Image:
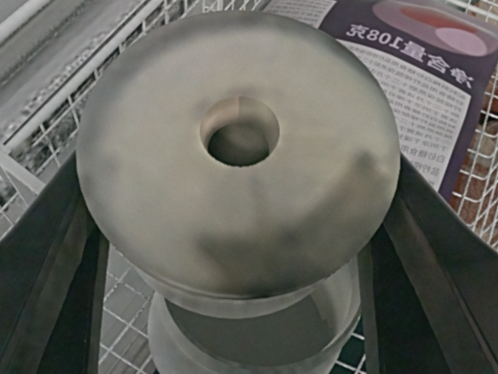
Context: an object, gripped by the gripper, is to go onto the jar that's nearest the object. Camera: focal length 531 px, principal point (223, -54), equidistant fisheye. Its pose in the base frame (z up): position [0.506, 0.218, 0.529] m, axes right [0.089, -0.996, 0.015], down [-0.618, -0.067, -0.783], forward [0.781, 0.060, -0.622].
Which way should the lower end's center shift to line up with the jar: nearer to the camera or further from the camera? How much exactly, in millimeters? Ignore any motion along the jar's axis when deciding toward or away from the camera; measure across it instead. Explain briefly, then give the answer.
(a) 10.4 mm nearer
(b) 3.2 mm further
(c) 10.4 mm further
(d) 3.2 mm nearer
Lower end at (234, 202), jar at (266, 271)
Gap along the axis ≈ 12.7 mm
Pushed straight on, it lands at (232, 224)
Its miss has a component of 41.9 px further from the camera
Scale that way ≈ 4.04 px/mm
Offset = 41.9 / 4.04 = 10.4 mm
Final answer: a
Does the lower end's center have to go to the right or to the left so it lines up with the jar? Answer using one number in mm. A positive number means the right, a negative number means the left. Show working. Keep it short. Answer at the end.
Lower end at (234, 202), jar at (266, 271)
Gap along the axis ≈ 12.7 mm
Pushed straight on, it lands at (232, 224)
Its miss has a component of 41.4 px to the left
Scale that way ≈ 4.49 px/mm
Offset = 41.4 / 4.49 = 9.2 mm
Final answer: +9.2
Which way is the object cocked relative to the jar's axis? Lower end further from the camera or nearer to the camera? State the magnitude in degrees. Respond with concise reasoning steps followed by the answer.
If it were straight, the object would be seen about 24° from end-on
It's seen about 18° from end-on
Its back end leans 24 - 18 = 6° nearer to the camera, so its lower end points further from the camera
Final answer: 6 degrees further
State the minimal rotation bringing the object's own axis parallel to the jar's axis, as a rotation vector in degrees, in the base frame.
[0, 6, 0]
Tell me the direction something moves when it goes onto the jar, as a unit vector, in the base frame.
[0.00, 0.00, -1.00]
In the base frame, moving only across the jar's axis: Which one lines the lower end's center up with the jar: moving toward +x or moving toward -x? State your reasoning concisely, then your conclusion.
Move to the right ≈ 9.2 mm, along [-0.09, -1.00, 0.00]
Move further from the camera ≈ -10.4 mm, along [1.00, -0.09, 0.00]
x: 9.2 × -0.09 + -10.4 × 1.0 = -11.2 mm
Final answer: -x
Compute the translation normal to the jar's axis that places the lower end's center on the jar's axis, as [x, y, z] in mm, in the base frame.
[-11.2, -8.2, 0.0]
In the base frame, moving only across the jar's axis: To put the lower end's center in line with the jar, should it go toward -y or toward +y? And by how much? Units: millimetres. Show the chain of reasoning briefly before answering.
Move to the right ≈ 9.2 mm, along [-0.09, -1.00, 0.00]
Move further from the camera ≈ -10.4 mm, along [1.00, -0.09, 0.00]
y: 9.2 × -1.0 + -10.4 × -0.09 = -8.3 mm
Final answer: 8.3 mm -y
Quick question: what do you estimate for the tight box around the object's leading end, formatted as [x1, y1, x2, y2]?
[115, 101, 352, 317]
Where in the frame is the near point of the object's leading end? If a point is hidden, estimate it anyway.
(211, 316)
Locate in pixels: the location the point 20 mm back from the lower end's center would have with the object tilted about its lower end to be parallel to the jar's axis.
(238, 158)
